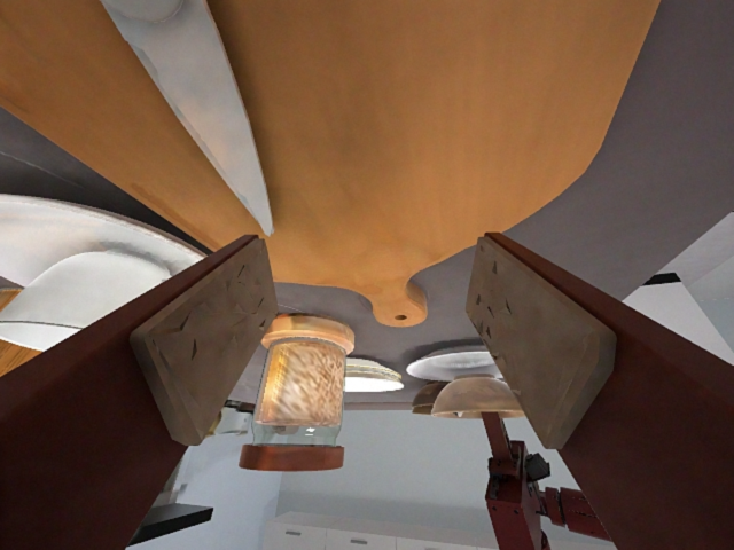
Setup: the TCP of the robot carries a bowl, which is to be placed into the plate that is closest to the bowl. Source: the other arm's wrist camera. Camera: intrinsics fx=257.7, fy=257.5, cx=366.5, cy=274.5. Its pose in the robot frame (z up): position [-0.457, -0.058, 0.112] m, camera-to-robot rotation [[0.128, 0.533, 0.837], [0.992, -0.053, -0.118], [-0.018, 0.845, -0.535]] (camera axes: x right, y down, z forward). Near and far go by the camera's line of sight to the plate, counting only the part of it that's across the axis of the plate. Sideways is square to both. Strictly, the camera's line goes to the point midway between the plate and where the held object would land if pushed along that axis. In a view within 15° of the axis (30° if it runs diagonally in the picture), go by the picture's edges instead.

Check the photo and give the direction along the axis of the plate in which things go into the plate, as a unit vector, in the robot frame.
[0.00, 0.00, -1.00]

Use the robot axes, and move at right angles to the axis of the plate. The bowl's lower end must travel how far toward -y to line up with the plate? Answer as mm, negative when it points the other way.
8.3

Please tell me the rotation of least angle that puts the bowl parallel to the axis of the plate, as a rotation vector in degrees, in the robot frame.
[0, 0, 0]

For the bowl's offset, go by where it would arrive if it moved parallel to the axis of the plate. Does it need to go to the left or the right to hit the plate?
left

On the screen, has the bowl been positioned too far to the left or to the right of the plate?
It has been positioned too far to the right.

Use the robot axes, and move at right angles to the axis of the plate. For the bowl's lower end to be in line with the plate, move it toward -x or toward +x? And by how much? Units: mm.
Hard to tell from this view: probably between 25.0 mm -x and 2.0 mm -x. A closer look or another angle would help.
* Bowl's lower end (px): (473, 377)
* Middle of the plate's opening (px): (468, 369)
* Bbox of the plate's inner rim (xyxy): [408, 353, 536, 380]
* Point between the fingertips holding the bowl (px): (489, 410)
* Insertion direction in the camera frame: [0.02, -0.84, 0.54]
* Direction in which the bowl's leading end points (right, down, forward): [0.02, -0.84, 0.54]
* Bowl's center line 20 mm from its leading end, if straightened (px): (476, 392)
